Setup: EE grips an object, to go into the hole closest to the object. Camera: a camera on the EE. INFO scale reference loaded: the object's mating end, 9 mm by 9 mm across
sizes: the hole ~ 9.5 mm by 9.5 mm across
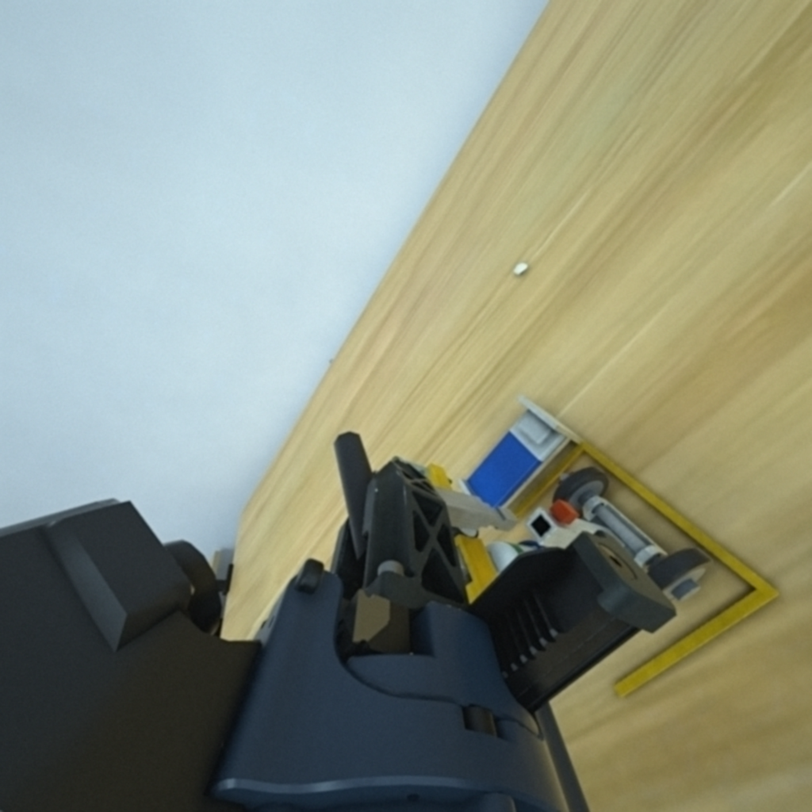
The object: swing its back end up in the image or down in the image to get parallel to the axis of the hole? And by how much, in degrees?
up, 1 degree
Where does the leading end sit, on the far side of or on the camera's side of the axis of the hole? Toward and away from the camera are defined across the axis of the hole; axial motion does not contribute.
far side
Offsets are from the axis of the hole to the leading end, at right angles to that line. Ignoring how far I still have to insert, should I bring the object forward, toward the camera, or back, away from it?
I should bring it forward.
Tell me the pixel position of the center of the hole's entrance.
(539, 525)
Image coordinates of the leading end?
(512, 521)
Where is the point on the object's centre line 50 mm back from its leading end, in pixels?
(452, 507)
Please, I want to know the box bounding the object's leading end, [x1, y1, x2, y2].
[505, 511, 520, 530]
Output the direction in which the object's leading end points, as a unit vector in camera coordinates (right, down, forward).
[0.78, 0.33, 0.52]
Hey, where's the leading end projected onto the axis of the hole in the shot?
(526, 522)
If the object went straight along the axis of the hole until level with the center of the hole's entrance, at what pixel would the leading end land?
(525, 524)
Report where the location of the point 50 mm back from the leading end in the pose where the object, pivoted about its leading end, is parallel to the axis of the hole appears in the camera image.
(452, 506)
